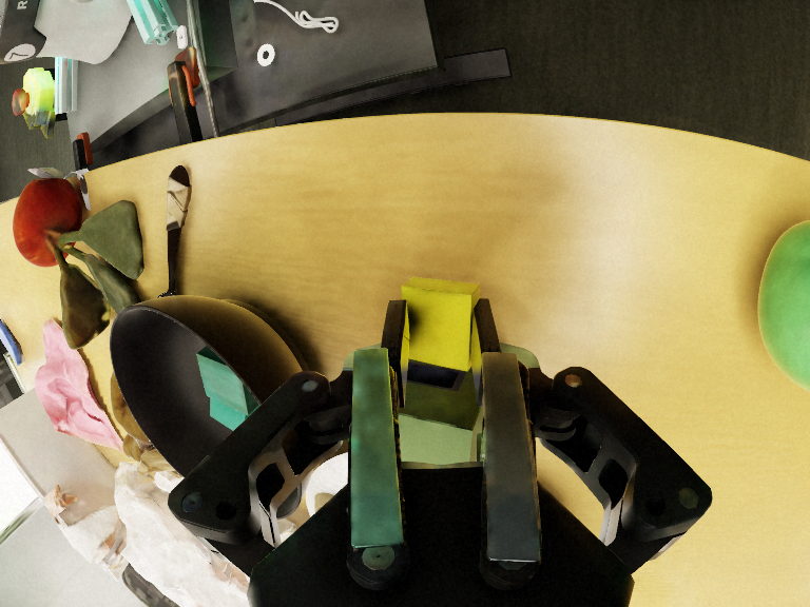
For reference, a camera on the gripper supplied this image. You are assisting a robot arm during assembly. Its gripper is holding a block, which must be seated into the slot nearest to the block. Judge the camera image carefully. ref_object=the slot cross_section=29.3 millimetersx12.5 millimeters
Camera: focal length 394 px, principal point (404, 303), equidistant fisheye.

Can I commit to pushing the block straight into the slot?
Not yet. Roll the block 5° counterclockwise, as seen from its back end. Move the block 0.0072 m left and 0.0073 m away from the camera. Then slide it straight in.

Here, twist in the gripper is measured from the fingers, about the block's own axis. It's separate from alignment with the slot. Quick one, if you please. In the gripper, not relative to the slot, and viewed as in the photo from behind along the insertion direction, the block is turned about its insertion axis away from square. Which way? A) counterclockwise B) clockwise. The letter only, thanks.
B

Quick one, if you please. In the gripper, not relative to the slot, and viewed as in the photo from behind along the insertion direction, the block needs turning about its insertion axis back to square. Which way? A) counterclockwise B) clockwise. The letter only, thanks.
A

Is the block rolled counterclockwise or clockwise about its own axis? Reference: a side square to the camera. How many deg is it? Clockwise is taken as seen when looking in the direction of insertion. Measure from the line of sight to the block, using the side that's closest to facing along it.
23° clockwise

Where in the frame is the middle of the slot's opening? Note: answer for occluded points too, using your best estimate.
(423, 374)

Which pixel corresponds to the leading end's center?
(440, 358)

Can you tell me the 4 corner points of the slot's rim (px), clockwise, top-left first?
(398, 361), (459, 372), (451, 388), (388, 375)

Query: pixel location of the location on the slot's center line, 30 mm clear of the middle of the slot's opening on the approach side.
(422, 314)

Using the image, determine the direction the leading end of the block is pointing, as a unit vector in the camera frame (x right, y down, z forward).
[0.04, 0.92, 0.40]

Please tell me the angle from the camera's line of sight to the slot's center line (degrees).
55

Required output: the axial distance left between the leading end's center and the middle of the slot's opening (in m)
0.0129

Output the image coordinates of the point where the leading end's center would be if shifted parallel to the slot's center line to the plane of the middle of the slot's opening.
(440, 384)

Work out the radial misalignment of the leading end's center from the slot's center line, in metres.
0.0102
